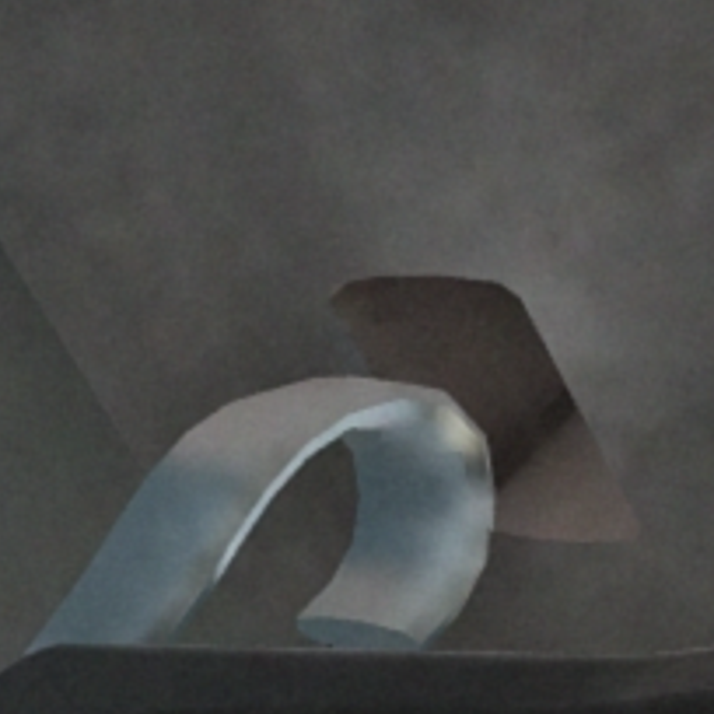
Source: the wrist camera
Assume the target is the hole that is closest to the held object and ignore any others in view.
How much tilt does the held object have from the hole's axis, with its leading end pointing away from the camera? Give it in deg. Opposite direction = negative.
-8
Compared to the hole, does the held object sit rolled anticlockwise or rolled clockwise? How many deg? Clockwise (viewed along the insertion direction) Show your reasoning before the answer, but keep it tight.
Across its leading end, its midline runs from (361, 353) to (461, 460)
Matched to the hole, that would run from (366, 353) to (455, 460)
So it's rolled about 7° anticlockwise
Answer: anticlockwise, 7 deg
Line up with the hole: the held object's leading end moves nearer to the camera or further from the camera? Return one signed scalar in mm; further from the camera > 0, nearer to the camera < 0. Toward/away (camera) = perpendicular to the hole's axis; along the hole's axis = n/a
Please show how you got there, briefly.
Leading end at (411, 407), hole at (481, 411)
Gap along the axis ≈ 0.6 mm
Pushed straight in, it lands at (420, 399)
Its miss has a component of 34.5 px further from the camera
Scale that way ≈ 11.44 px/mm
Offset = 34.5 / 11.44 = 3.0 mm
Answer: -3.0
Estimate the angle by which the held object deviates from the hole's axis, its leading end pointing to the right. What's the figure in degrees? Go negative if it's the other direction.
-8
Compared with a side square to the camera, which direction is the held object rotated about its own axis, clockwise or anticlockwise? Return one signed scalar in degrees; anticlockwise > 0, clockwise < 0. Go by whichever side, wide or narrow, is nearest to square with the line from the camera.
-26
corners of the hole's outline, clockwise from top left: (316, 277), (508, 273), (652, 549), (458, 530)
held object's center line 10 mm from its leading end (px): (287, 574)
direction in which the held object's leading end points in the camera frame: [0.59, -0.77, 0.25]
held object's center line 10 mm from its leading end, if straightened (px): (273, 546)
